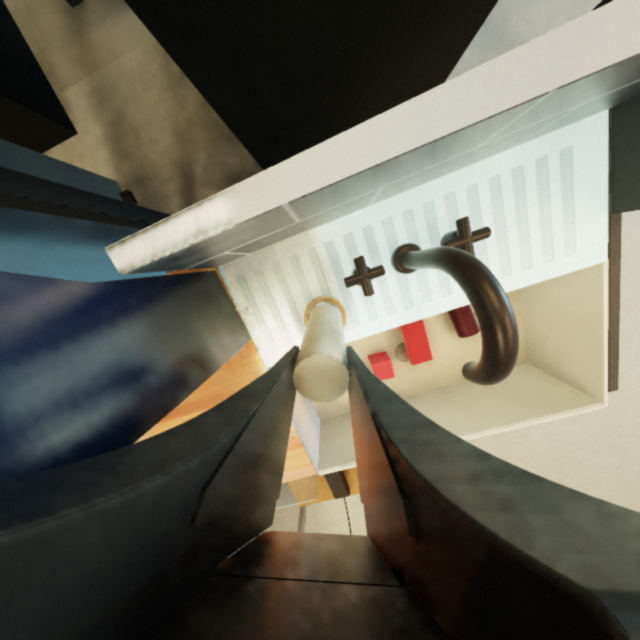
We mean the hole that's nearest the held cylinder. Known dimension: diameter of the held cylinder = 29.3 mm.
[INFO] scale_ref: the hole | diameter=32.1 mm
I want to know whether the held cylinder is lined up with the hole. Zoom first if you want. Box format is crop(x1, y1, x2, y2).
crop(250, 270, 380, 400)
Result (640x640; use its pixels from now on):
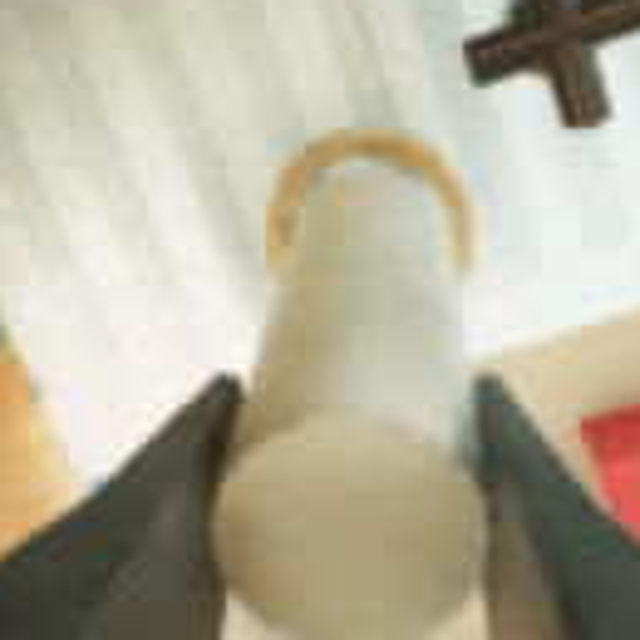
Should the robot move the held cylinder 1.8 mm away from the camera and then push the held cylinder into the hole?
Not yet. Swing the held cylinder's back end 4.2 deg towards the camera, pivoting on its leading end. Then make that move, and guide it straight in.
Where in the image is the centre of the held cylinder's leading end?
(371, 243)
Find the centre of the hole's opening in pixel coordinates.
(369, 241)
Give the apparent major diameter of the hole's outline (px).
170 px
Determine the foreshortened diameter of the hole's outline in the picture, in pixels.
162 px
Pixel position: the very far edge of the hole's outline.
(366, 321)
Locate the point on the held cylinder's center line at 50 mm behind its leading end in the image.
(362, 369)
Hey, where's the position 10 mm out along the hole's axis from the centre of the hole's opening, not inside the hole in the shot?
(369, 257)
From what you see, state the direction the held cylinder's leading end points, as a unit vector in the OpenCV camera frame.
[0.05, -0.35, 0.94]
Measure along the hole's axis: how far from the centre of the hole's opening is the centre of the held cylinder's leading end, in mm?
Hard to tell at this size: probably 0 to 17 mm. A closer look would help.
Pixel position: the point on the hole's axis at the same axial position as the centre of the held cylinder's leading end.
(369, 252)
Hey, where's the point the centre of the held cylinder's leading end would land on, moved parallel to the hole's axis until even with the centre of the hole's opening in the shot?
(371, 233)
